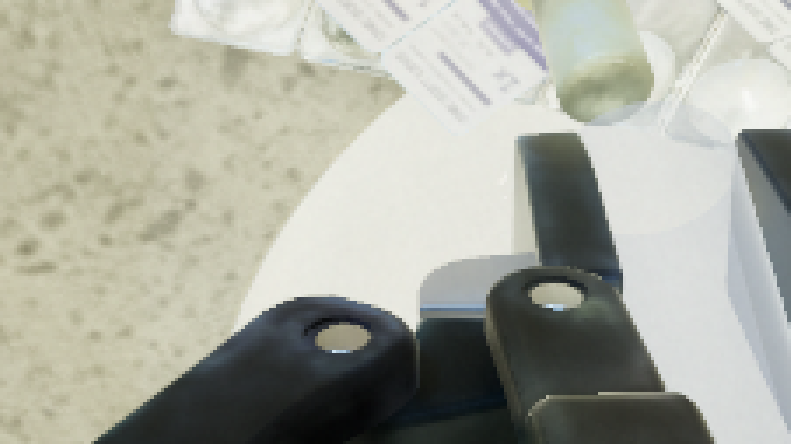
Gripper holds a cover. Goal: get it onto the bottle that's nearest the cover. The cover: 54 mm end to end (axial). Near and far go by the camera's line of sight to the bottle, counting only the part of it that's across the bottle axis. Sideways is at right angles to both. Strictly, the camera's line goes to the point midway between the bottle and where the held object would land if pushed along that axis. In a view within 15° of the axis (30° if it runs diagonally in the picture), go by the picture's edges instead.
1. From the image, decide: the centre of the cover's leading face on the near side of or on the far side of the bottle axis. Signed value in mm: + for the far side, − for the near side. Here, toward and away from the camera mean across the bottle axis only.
1.9
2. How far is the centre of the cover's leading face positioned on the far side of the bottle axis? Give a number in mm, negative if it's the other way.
1.9
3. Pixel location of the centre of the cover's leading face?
[645, 170]
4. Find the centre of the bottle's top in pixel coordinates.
[607, 93]
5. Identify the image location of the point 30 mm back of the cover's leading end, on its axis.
[694, 369]
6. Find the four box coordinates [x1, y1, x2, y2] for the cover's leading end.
[554, 100, 738, 234]
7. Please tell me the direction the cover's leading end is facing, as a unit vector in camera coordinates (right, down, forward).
[-0.01, -0.65, 0.76]
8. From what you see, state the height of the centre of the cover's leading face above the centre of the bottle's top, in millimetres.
12.9 mm
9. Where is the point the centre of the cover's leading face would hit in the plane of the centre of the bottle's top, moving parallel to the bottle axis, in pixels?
[623, 100]
